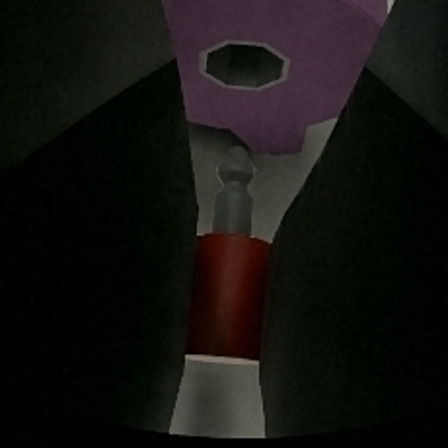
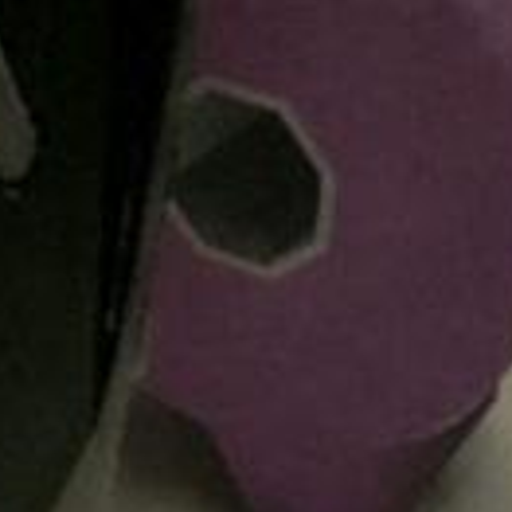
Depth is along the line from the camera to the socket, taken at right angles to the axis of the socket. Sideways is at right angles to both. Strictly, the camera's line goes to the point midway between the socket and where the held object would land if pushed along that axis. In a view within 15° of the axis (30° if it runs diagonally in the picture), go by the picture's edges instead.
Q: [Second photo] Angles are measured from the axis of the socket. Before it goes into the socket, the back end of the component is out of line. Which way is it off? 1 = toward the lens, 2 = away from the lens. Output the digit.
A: 2

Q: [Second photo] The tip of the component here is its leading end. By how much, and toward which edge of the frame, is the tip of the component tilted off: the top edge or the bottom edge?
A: 3° toward the top edge

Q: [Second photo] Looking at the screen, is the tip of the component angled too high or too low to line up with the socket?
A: Too high

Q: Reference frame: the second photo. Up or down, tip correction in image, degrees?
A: Down 3°

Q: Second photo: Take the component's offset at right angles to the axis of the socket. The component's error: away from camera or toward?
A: Away from the camera.

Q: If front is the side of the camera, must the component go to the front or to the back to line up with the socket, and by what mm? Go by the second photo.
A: To the front, 3.2 mm.

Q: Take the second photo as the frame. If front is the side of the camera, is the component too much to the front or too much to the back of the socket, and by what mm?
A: Too much to the back, 3.2 mm.

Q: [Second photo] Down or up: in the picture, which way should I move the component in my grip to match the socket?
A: up
